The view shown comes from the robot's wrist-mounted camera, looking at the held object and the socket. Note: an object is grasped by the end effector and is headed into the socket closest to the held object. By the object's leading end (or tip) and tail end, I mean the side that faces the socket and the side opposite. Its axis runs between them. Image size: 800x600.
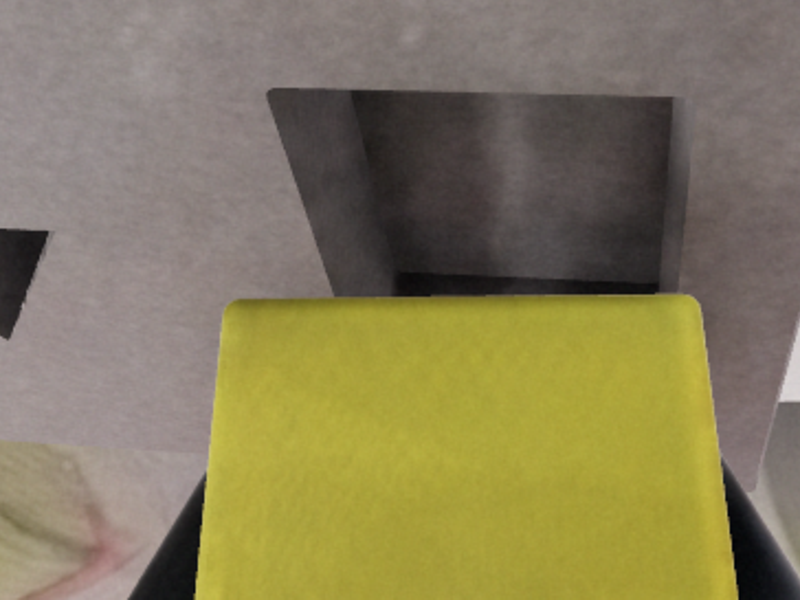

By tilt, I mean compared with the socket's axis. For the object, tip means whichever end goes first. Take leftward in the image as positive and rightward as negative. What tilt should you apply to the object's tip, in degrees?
-6.1°

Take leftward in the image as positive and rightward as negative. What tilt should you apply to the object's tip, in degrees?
-6.1°

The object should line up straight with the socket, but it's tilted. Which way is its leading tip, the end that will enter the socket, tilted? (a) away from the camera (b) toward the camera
b

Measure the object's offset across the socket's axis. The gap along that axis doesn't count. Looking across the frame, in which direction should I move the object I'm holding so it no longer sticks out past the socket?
To the right.

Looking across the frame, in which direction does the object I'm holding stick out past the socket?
To the left.

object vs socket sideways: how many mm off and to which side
2 mm, left
